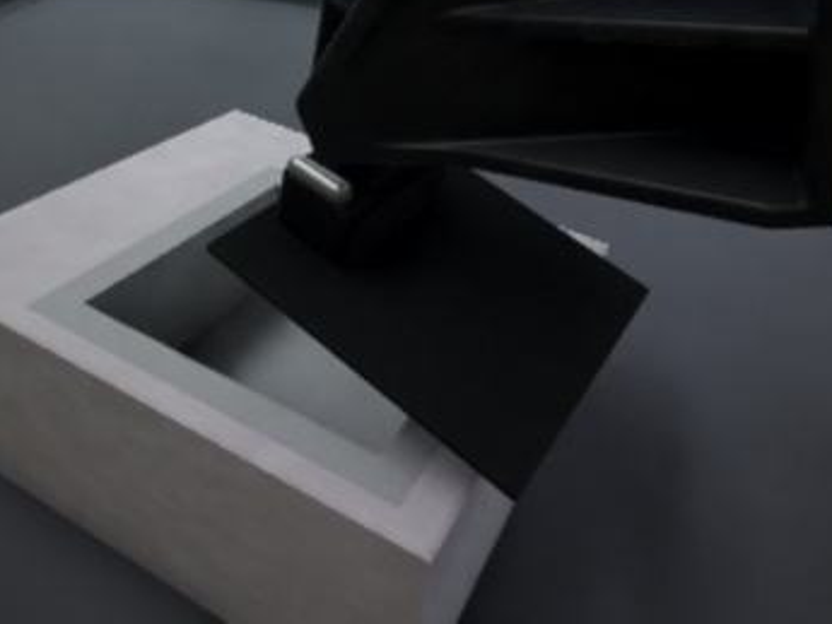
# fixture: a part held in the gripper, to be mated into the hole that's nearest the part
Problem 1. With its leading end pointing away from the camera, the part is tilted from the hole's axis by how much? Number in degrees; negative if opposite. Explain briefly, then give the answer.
If it were straight, the part would be seen about 53° from end-on
It's seen about 42° from end-on
Its top leans 53 - 42 = 11° closer to the camera, so its leading end points farther from the camera
Answer: 11
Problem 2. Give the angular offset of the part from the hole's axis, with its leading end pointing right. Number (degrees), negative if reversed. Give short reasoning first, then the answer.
Leading end at (445,274)
20 mm back along its center line: (472,206)
If it were straight, that would be at (457,191)
The difference has a component of 14.2 px right
At about 5.26 px/mm, that's 14.2 / 5.26 = 2.7 mm
Its top leans asin(2.7 / 20) = 8° that way, so its leading end points left
Answer: -8
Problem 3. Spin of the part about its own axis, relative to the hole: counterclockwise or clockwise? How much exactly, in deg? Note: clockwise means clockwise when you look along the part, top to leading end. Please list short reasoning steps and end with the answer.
Across its leading end, its midline runs from (317,180) to (591,381)
Matched to the hole, that would run from (306,188) to (598,369)
So it's rolled about 6° clockwise
Answer: Clockwise, 6°
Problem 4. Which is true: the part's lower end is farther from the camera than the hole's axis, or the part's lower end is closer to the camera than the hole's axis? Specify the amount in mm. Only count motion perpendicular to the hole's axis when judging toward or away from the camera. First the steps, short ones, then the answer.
Leading end at (445,274), hole at (316,288)
Gap along the axis ≈ 18.3 mm
Pushed straight in, it lands at (435,341)
Its miss has a component of 46.2 px closer to the camera
Scale that way ≈ 3.0 px/mm
Offset = 46.2 / 3.0 = 15.4 mm
Answer: Closer, 15.4 mm
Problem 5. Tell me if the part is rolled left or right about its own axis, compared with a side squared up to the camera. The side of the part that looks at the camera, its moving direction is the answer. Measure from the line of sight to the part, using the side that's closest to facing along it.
Left
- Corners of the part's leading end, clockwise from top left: (204,250), (401,128), (647,294), (514,504)
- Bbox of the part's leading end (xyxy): [204, 128, 647, 504]
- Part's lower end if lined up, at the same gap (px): (319,222)
